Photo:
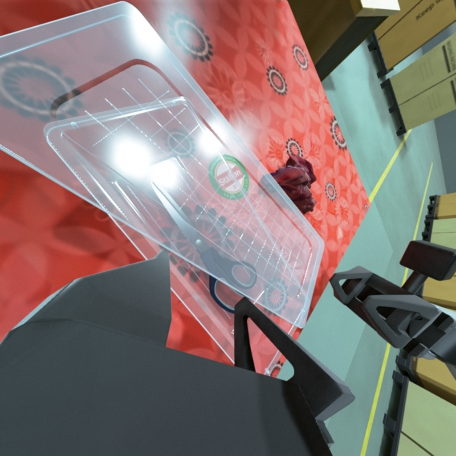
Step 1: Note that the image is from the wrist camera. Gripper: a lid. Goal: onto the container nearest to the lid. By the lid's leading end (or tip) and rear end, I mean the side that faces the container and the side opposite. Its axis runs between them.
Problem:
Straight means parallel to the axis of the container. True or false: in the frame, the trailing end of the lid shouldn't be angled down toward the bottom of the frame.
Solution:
True
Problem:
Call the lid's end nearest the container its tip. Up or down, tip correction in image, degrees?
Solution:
Down 1.7°
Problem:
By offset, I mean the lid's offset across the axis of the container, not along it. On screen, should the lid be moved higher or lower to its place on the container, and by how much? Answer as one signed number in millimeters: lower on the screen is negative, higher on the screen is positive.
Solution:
-29.9 mm
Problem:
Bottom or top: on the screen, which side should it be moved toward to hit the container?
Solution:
bottom
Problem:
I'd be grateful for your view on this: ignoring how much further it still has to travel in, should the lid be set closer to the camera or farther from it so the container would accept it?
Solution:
closer
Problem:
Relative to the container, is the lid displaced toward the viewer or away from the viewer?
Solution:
Away from the viewer
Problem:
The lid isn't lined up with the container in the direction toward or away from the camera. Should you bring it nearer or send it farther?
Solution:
Nearer
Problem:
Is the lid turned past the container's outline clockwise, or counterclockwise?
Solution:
counterclockwise
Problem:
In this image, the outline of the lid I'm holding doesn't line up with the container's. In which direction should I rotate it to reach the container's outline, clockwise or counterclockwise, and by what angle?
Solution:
Clockwise, 19.7°.
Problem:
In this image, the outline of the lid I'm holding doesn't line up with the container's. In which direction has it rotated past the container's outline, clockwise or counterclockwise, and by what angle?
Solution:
Counterclockwise, 19.7°.
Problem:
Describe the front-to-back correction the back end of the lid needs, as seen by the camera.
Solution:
Leaning toward the camera
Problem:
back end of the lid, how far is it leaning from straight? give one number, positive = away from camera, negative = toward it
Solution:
+4.8°
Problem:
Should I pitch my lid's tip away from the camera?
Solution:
Yes.
